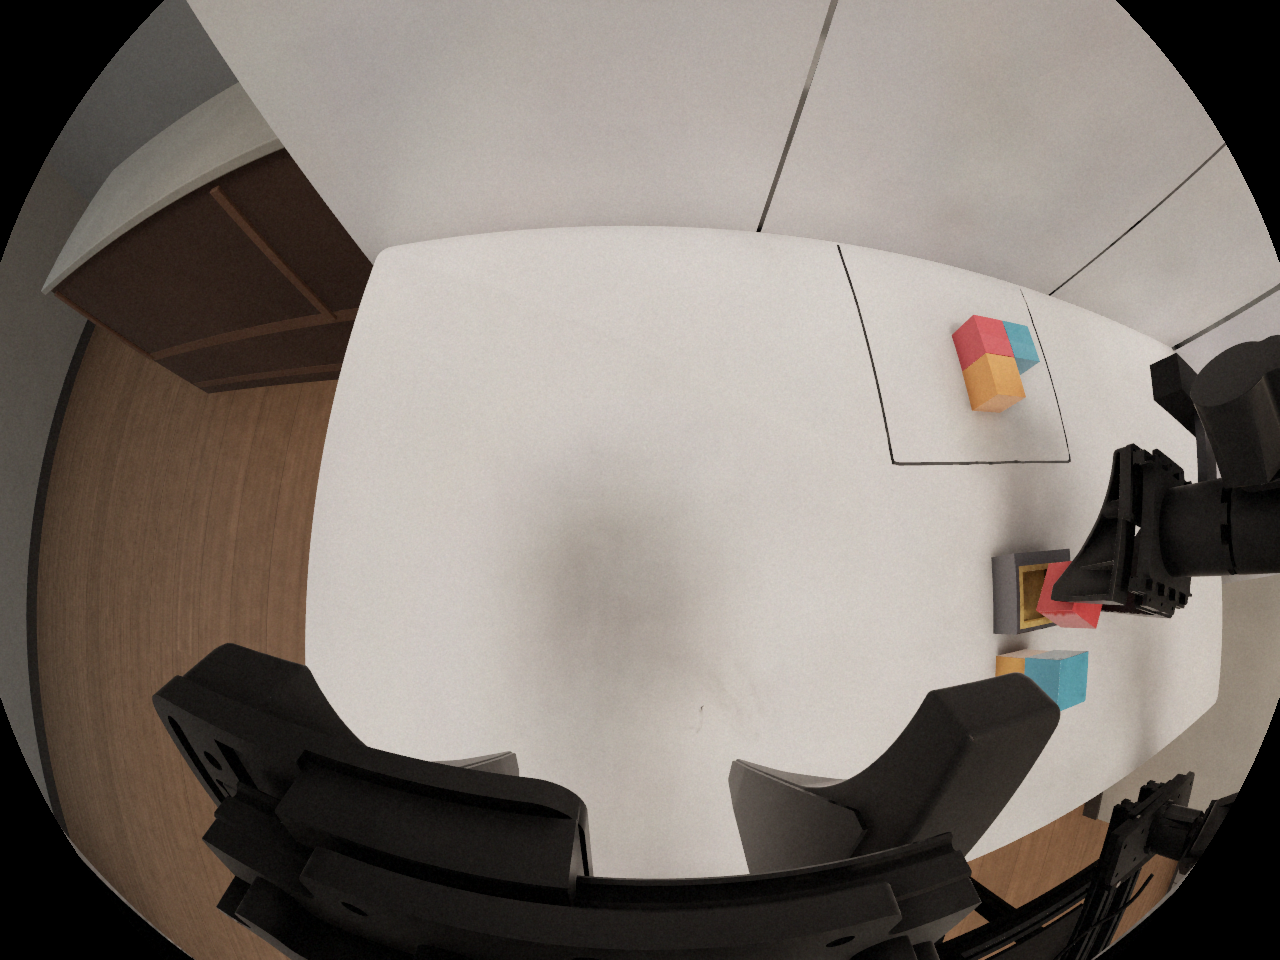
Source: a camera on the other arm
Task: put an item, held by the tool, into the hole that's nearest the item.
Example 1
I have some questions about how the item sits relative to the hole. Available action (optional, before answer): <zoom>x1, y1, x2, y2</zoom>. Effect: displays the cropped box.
<zoom>1000, 550, 1120, 670</zoom>
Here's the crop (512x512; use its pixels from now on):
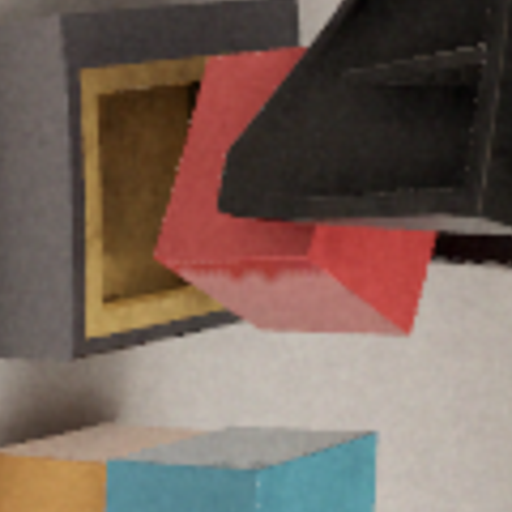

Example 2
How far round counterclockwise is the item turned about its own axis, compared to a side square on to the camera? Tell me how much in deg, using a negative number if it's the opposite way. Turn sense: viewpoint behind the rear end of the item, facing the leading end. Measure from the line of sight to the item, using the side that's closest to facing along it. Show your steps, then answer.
Across its leading end, its midline runs from (207, 295) to (261, 98)
Square to the camera, that would run from (230, 301) to (239, 89)
So it's rolled about 22° clockwise
Answer: -22

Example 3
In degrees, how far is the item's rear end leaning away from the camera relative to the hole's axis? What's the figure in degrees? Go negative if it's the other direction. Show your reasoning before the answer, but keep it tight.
If it were straight, the item would be seen about 51° from end-on
It's seen about 51° from end-on
Its rear end leans 51 - 51 = 0°
Answer: 0

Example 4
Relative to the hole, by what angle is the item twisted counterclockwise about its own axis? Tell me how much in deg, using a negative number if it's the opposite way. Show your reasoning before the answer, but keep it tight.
Across its leading end, its midline runs from (207, 295) to (261, 98)
Matched to the hole, that would run from (235, 301) to (234, 90)
So it's rolled about 27° clockwise
Answer: -27

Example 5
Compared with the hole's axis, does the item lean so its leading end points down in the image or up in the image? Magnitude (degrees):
up, 2 degrees

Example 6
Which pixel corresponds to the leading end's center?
(236, 195)

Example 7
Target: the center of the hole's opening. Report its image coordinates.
(165, 191)

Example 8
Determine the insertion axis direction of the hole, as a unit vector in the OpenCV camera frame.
[0.00, 0.24, 0.97]

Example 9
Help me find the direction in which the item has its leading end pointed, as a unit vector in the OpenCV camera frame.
[0.00, 0.21, 0.98]

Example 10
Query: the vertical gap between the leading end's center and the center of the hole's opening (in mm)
20.0 mm

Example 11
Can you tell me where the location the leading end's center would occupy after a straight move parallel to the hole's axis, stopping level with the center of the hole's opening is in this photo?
(165, 201)
